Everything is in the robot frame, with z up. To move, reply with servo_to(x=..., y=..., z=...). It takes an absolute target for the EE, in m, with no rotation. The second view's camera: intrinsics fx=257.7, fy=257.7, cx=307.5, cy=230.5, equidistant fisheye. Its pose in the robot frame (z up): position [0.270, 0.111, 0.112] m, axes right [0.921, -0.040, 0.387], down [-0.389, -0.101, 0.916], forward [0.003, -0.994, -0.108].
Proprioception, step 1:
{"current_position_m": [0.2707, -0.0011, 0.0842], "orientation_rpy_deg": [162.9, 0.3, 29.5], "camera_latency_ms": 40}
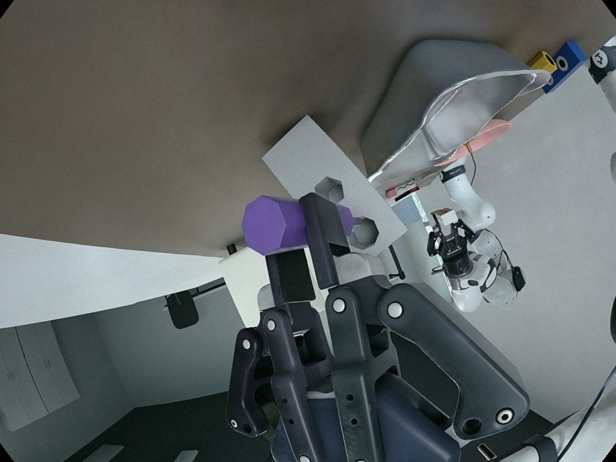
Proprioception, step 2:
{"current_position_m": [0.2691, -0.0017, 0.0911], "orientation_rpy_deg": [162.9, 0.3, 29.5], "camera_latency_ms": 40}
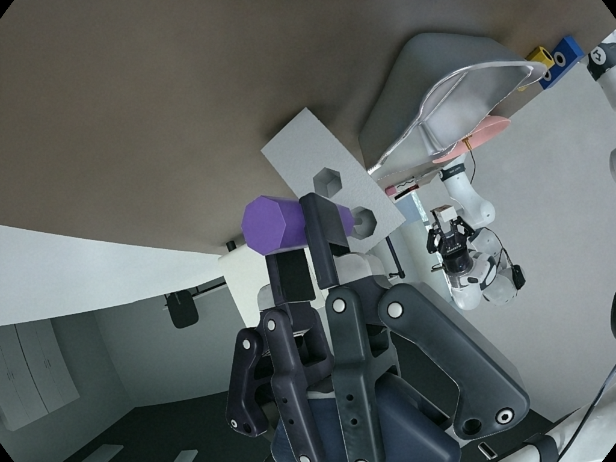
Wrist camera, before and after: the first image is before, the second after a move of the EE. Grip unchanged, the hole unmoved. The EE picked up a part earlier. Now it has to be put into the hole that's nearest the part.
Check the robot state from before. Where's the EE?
[0.2691, -0.0017, 0.0911]
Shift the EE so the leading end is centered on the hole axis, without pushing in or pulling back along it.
servo_to(x=0.2692, y=-0.0017, z=0.0922)
